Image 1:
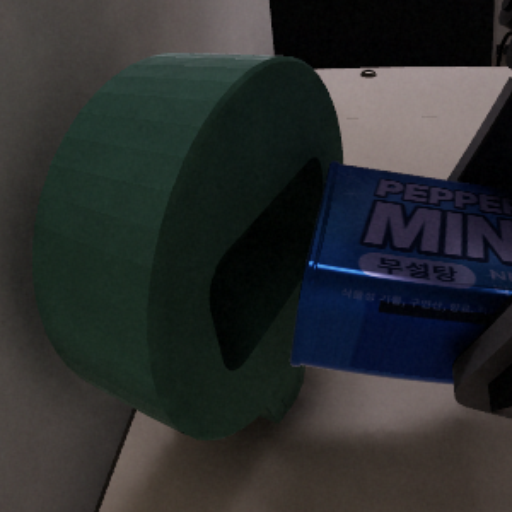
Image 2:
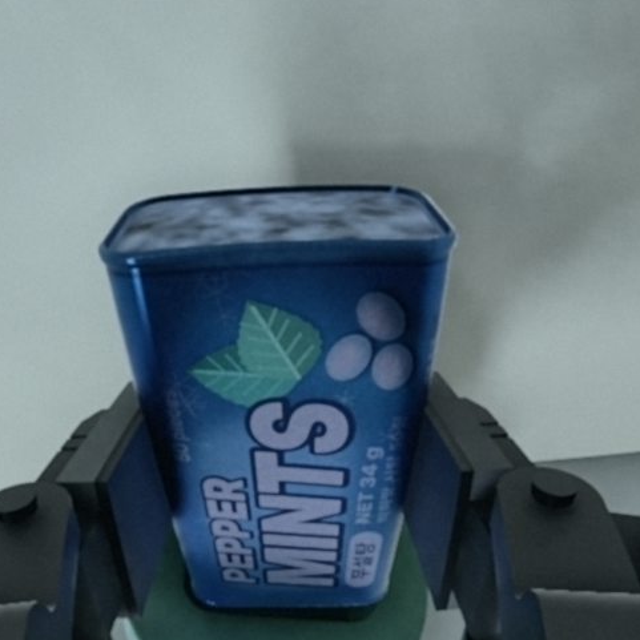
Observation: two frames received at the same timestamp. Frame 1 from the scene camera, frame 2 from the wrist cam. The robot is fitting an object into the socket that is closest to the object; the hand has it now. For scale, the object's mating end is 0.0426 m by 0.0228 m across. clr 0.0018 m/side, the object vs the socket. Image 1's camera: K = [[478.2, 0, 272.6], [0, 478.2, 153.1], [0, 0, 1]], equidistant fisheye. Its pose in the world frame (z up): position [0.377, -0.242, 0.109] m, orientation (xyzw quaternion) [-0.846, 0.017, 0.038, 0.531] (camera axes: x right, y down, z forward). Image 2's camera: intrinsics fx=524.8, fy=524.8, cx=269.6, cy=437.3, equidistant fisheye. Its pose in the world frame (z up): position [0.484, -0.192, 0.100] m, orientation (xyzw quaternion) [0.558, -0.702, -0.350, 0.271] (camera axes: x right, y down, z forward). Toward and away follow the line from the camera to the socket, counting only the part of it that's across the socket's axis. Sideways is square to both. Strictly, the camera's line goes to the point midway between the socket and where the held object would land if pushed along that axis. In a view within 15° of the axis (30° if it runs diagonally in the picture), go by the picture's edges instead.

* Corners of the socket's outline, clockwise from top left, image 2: (190, 504), (370, 525), (379, 623), (180, 609)
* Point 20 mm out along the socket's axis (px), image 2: (307, 527)
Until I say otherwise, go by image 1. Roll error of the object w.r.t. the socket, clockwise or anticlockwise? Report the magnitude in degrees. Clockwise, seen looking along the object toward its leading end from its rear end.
Clockwise, 1.2°
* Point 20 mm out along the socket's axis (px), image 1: (379, 279)
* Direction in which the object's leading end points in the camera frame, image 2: [0.03, 0.72, 0.69]
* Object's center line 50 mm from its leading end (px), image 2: (288, 382)
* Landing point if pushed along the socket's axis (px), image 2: (281, 574)
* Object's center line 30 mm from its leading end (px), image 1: (467, 277)
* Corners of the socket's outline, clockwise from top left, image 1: (321, 146), (324, 243), (228, 385), (203, 276)
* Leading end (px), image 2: (289, 562)
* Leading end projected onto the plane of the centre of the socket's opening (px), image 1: (279, 246)
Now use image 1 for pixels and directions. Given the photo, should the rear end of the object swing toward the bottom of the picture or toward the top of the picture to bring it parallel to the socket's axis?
Down
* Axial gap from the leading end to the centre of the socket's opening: 6.8 mm
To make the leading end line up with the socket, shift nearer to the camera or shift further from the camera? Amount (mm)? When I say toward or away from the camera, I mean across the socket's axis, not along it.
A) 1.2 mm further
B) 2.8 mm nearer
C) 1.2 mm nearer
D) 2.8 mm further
A
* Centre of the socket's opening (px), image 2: (283, 565)
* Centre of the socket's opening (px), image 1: (279, 256)
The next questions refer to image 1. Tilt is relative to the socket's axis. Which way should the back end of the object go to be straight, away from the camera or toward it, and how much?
Toward the camera, 16.5 degrees.
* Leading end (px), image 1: (312, 253)
